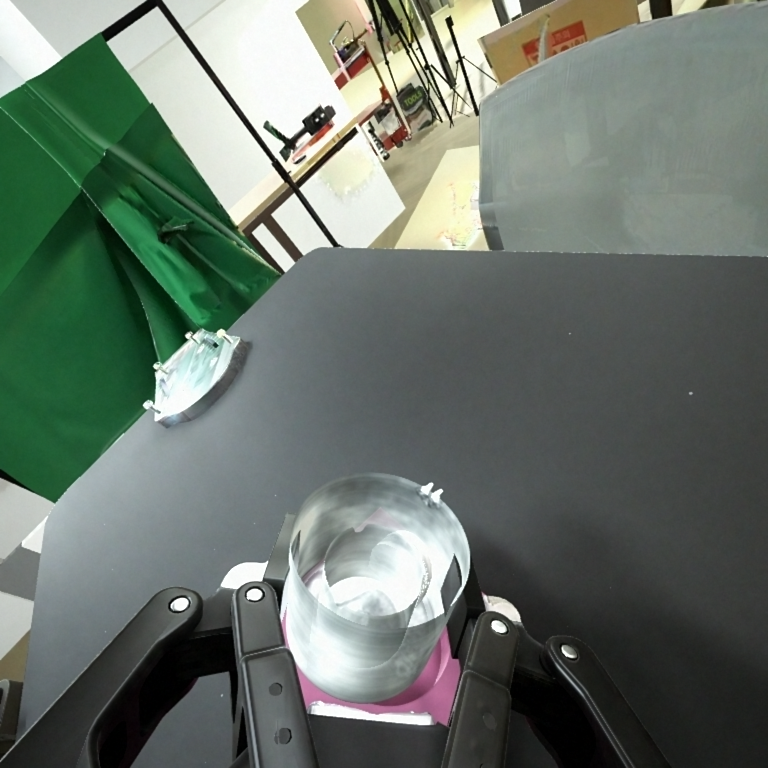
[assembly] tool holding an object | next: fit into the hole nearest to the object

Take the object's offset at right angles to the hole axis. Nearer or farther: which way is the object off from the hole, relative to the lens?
Nearer
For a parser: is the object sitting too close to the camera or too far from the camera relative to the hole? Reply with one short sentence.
It is too close to the camera.
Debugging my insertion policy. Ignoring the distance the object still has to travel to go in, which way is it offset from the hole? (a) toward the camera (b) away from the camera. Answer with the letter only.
a
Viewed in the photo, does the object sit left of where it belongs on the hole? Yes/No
Yes
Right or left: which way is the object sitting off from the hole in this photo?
left
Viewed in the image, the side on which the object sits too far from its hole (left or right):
Left
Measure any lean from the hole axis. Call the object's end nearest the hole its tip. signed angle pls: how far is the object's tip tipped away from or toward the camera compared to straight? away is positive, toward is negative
-7°
